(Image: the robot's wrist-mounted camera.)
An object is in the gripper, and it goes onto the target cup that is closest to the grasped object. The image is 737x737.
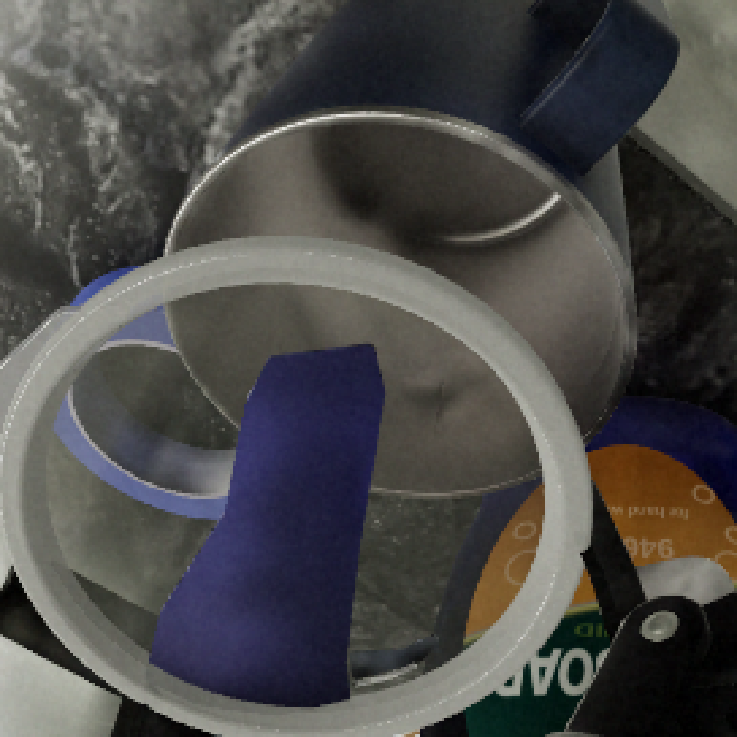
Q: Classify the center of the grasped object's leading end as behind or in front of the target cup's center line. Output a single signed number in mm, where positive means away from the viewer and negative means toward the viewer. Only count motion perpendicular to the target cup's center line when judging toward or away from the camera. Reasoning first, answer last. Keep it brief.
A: Leading end at [283, 533], target cup at [389, 339]
Gap along the axis ≈ 39.1 mm
Pushed straight on, it lands at [339, 372]
Its miss has a component of 46.3 px away from the viewer
Scale that way ≈ 4.01 px/mm
Offset = 46.3 / 4.01 = 11.5 mm
Final answer: 11.5

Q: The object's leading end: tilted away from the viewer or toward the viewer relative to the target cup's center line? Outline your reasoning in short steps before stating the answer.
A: If it were straight, the object would be seen about 55° from end-on
It's seen about 36° from end-on
Its back end leans 55 - 36 = 19° toward the viewer, so its leading end points away from the viewer
Final answer: away

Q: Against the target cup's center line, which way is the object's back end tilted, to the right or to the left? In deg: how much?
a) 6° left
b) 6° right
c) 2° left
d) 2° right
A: b
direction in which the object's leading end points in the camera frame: [0.05, -0.46, 0.89]
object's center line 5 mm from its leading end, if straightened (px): [275, 558]
